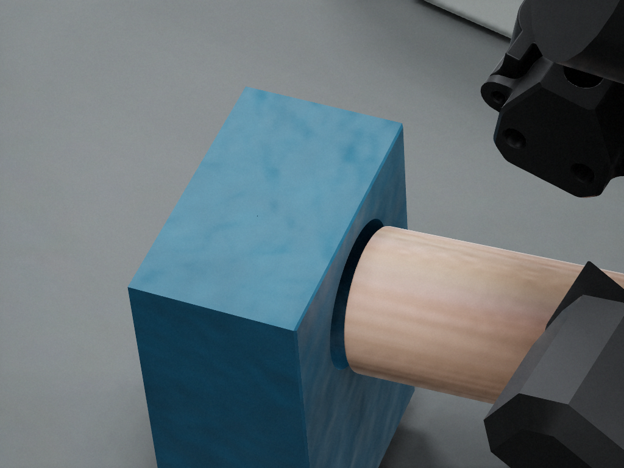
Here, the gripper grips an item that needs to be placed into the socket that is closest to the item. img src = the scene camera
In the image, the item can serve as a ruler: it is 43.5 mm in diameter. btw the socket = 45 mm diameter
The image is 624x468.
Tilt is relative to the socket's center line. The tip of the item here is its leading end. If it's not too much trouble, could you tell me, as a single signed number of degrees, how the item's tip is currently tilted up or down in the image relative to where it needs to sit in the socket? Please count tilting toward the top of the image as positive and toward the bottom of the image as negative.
-2°
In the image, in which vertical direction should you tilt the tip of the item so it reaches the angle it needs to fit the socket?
Up
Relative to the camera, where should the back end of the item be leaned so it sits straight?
Away from the camera
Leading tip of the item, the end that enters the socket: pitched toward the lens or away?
Away
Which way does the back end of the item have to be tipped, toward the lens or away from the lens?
Away from the lens
